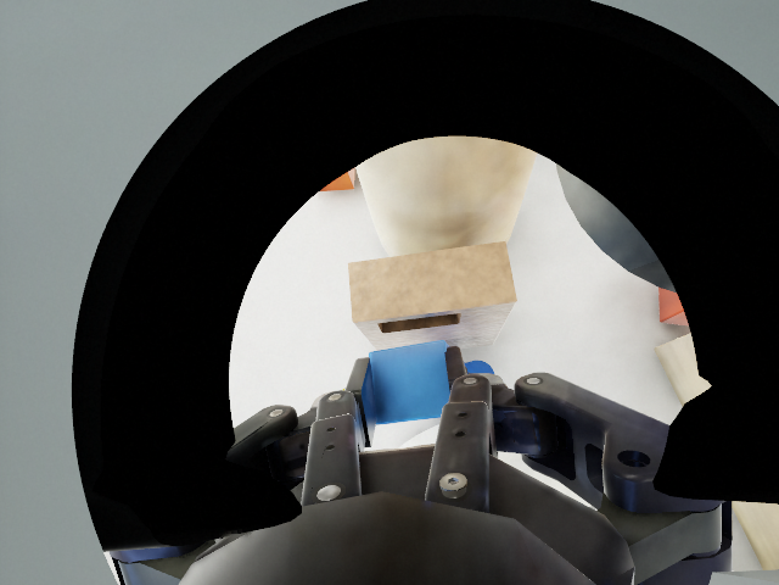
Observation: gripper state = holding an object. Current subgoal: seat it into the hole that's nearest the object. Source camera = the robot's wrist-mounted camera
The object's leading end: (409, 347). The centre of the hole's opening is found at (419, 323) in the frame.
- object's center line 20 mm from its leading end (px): (415, 395)
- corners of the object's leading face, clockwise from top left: (366, 351), (444, 338), (450, 344), (378, 355)
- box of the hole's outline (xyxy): [376, 312, 461, 333]
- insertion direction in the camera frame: [-0.10, -0.95, 0.31]
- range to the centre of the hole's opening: 20.3 cm
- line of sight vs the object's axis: 81°
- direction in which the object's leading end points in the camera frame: [-0.11, -0.95, 0.29]
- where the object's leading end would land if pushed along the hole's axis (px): (406, 320)
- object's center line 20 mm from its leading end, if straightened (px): (414, 395)

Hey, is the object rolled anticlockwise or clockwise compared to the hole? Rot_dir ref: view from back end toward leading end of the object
anticlockwise

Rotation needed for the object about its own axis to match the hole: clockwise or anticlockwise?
clockwise

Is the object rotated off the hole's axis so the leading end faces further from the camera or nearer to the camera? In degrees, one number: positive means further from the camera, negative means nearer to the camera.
-1

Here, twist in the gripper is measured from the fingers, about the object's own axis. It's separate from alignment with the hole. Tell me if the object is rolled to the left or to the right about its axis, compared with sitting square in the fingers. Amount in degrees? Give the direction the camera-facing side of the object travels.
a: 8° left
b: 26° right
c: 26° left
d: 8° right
a

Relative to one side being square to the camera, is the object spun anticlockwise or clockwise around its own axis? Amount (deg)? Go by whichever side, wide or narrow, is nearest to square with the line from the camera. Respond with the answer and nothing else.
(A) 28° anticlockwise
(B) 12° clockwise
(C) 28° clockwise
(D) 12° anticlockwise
D

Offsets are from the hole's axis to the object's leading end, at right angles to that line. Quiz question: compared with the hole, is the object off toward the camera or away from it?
Toward it
